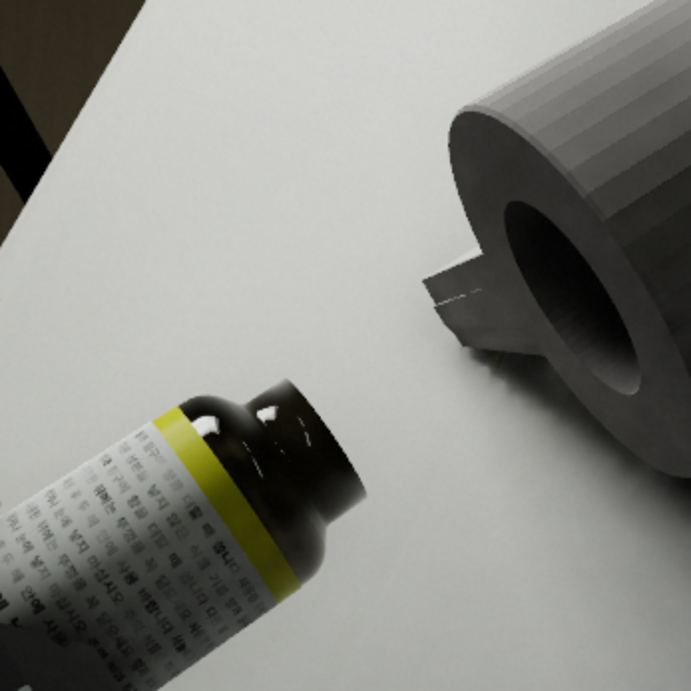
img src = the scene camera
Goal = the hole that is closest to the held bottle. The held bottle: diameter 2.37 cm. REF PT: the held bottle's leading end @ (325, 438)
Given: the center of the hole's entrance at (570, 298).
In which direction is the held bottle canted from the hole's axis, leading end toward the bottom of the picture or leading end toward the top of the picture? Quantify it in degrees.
1° up
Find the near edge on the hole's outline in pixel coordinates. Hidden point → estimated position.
(600, 280)
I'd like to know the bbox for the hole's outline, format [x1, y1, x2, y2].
[504, 200, 640, 394]
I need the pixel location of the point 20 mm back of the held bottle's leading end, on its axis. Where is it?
(162, 548)
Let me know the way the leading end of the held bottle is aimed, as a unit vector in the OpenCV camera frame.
[0.76, -0.53, 0.37]
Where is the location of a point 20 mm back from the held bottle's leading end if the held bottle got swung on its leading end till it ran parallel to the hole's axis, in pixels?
(160, 545)
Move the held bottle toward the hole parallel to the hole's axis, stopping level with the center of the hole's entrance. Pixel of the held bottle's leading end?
(562, 285)
